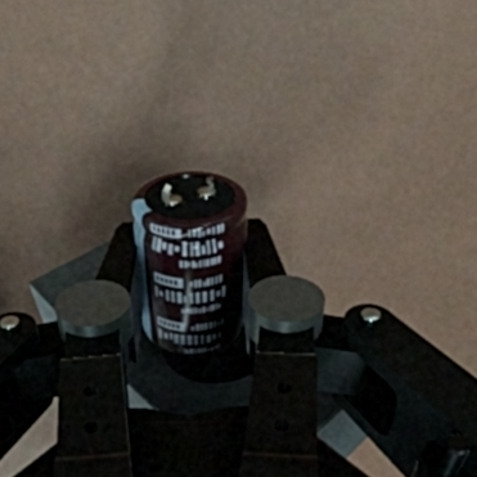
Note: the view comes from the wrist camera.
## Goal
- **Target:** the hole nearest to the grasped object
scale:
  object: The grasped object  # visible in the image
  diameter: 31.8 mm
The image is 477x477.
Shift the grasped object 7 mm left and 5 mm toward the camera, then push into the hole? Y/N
No. That move goes the wrong way. Swing the grasped object's back end 6° left, pivoting on its leading end. Shift the grasped object 7 mm right and 5 mm toward the camera. Then slide it straight in.
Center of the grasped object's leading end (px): (193, 321)
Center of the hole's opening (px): (219, 340)
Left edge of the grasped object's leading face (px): (143, 325)
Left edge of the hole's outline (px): (162, 349)
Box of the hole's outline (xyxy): [162, 302, 277, 383]
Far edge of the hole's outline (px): (212, 303)
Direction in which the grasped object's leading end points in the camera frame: [0.05, 0.92, 0.40]
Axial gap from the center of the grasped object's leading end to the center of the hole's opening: 5 mm
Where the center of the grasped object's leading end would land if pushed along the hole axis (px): (195, 332)
